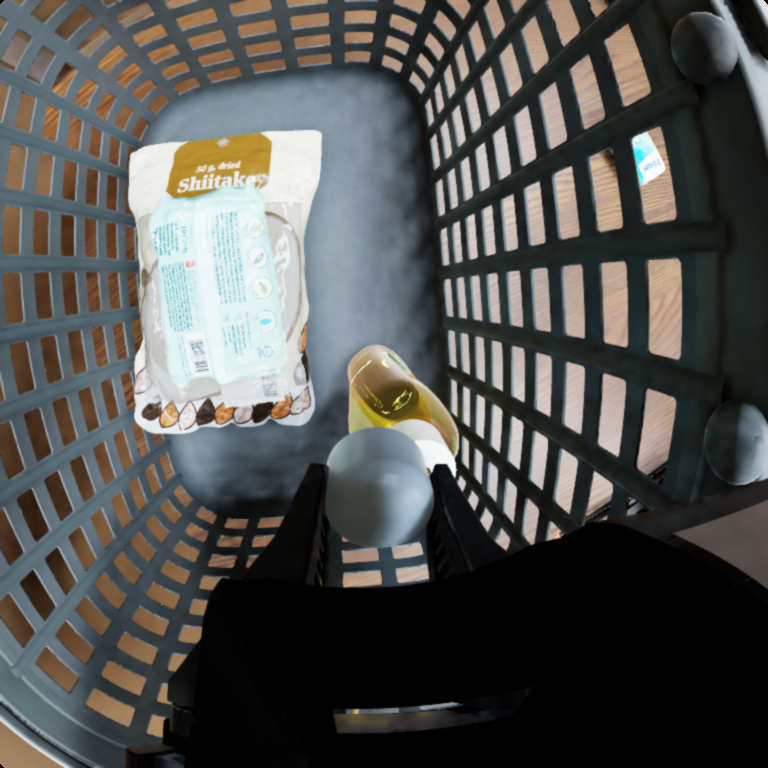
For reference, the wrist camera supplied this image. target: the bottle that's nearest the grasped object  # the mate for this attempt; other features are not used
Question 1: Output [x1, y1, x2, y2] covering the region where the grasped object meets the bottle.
[240, 360, 480, 600]
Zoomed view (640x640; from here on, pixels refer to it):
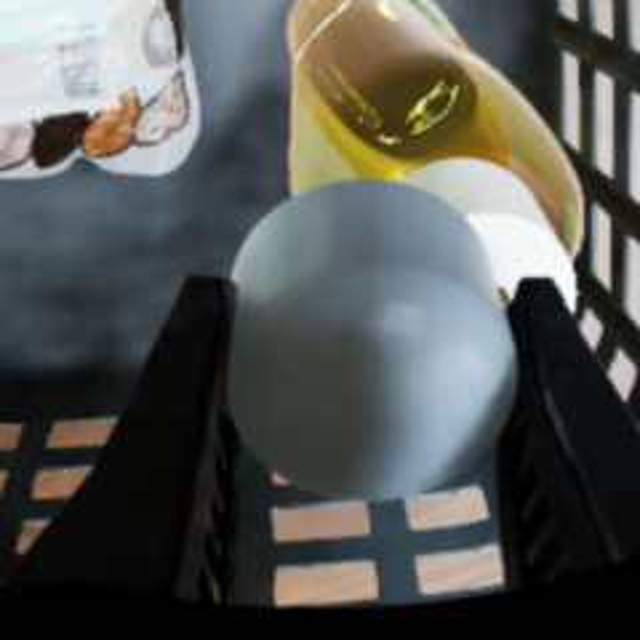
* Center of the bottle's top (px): (482, 307)
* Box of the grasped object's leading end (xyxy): [231, 178, 492, 395]
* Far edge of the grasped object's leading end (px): (393, 392)
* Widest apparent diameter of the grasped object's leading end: 262 px
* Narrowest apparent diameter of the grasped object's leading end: 217 px
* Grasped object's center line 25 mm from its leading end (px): (376, 419)
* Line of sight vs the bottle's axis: 29 deg
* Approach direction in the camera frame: [-0.08, -0.23, 0.97]
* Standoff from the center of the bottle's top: 7.0 mm
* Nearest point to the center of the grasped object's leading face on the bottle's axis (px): (491, 330)
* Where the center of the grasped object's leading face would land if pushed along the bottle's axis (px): (358, 271)

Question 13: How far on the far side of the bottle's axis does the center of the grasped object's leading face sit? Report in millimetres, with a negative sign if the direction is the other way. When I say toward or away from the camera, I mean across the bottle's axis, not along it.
-10.4

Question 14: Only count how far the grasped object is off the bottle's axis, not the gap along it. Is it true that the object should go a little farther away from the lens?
Yes

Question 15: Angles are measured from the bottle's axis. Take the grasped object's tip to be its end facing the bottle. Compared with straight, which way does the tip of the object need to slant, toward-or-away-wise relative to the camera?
Away from the camera

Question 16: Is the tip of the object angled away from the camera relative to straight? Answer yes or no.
no
